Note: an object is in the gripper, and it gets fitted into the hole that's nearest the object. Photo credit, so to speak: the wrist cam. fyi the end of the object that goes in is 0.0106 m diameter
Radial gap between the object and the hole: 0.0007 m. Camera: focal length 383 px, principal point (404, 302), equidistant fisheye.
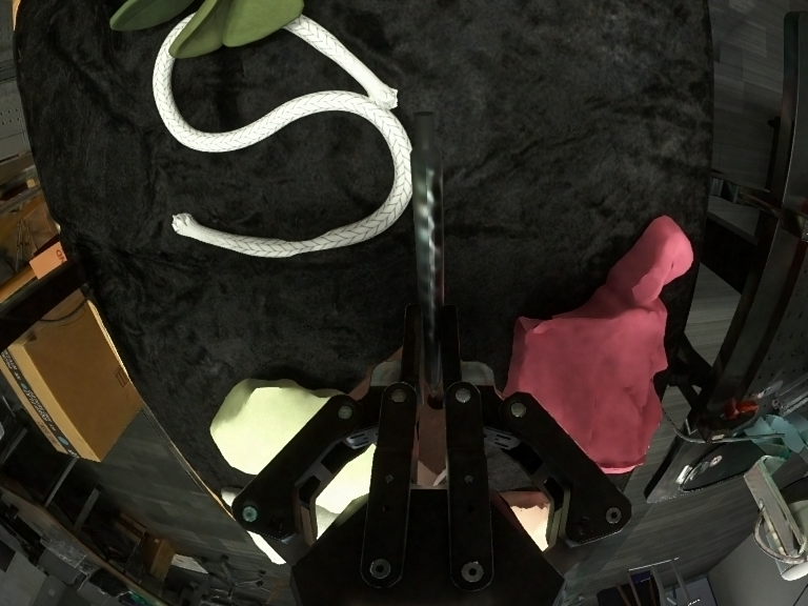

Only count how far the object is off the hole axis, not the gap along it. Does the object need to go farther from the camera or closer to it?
Farther from the camera, by 4.4 mm.
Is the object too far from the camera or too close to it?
Too close to the camera, by 4.4 mm.
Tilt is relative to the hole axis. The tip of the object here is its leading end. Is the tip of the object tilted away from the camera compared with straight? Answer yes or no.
no
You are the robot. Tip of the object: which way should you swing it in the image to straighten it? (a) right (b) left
b
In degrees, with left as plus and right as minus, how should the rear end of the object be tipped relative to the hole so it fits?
-8°
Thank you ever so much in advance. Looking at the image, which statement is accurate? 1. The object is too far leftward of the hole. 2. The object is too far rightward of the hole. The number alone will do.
1
